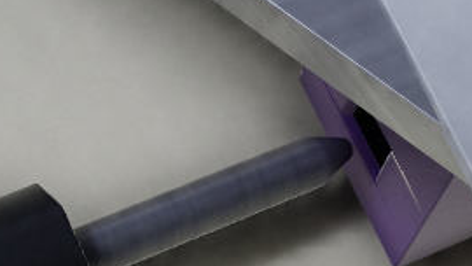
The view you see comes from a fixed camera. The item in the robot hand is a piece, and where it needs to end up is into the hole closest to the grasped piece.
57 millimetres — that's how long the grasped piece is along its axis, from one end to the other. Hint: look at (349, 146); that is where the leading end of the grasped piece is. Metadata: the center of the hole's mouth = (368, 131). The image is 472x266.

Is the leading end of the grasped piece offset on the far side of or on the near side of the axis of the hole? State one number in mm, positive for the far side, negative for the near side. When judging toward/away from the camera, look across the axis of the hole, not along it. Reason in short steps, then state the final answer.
Leading end at (349, 146), hole at (368, 131)
Gap along the axis ≈ 1.6 mm
Pushed straight in, it lands at (364, 140)
Its miss has a component of 6.9 px to the far side
Scale that way ≈ 3.66 px/mm
Offset = 6.9 / 3.66 = 1.9 mm
Final answer: 1.9

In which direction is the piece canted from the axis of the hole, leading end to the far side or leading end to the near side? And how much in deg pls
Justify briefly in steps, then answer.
If it were straight, the piece would be seen about 70° from end-on
It's seen about 70° from end-on
Its rear end leans 70 - 70 = 0°
Final answer: 0°

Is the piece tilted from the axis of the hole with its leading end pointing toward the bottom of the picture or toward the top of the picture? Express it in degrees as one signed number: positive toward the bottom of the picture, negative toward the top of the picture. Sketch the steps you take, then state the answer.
Leading end at (349, 146)
20 mm back along its center line: (160, 223)
If it were straight, that would be at (159, 220)
The difference has a component of 2.9 px toward the bottom of the picture
At about 10.92 px/mm, that's 2.9 / 10.92 = 0.3 mm
Its rear end leans asin(0.3 / 20) = 1° that way, so its leading end points toward the top of the picture
Final answer: -1

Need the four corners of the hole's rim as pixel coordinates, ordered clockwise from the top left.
(360, 90), (389, 145), (375, 173), (347, 118)

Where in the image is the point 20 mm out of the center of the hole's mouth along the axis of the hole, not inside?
(177, 205)

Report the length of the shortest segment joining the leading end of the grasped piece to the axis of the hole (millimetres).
2.0
